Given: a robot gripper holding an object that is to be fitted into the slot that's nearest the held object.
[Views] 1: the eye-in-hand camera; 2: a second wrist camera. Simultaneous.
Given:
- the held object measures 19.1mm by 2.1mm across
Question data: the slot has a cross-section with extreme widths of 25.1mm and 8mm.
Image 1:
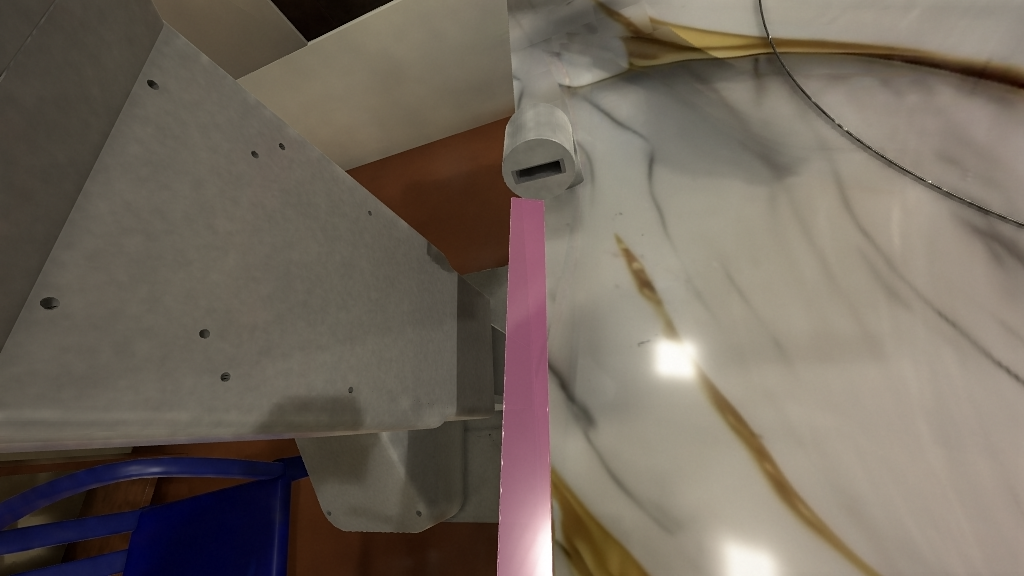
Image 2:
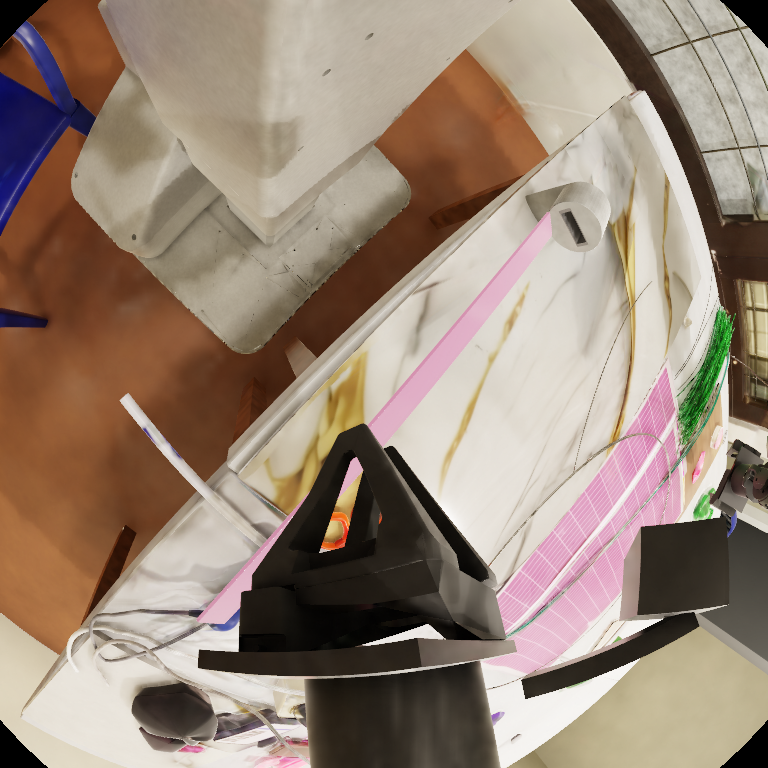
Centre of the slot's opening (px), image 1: (538, 171)
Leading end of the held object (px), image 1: (527, 199)
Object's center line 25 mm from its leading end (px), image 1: (527, 233)
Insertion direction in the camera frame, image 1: [0.04, -0.81, 0.58]
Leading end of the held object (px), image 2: (550, 223)
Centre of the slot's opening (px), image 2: (573, 227)
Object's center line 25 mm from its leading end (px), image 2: (535, 242)
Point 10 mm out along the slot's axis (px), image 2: (570, 235)
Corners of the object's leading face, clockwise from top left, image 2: (547, 211), (550, 211), (552, 235), (549, 234)
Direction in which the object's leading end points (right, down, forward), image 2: [0.64, -0.73, 0.23]
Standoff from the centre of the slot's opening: 5.2 mm
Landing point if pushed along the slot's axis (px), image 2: (552, 220)
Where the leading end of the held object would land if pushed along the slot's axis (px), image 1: (527, 193)
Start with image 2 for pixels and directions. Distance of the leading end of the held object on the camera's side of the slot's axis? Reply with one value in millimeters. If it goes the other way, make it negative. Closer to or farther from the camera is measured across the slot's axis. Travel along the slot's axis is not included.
-4.1
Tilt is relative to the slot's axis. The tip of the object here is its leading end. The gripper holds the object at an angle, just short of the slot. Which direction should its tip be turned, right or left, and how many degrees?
Left, 4.1 degrees
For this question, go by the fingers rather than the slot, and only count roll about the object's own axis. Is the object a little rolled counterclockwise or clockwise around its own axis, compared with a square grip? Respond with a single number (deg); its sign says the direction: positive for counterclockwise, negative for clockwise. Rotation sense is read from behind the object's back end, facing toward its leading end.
-11.2
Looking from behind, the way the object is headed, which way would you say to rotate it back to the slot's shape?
Counterclockwise.
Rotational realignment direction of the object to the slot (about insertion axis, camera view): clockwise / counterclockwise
counterclockwise
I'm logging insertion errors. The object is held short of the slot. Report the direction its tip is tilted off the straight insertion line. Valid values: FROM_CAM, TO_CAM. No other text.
TO_CAM
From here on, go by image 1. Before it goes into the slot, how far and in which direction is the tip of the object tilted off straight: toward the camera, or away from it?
5.4° toward the camera
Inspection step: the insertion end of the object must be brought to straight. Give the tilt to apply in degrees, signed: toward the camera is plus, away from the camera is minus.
-5.4°
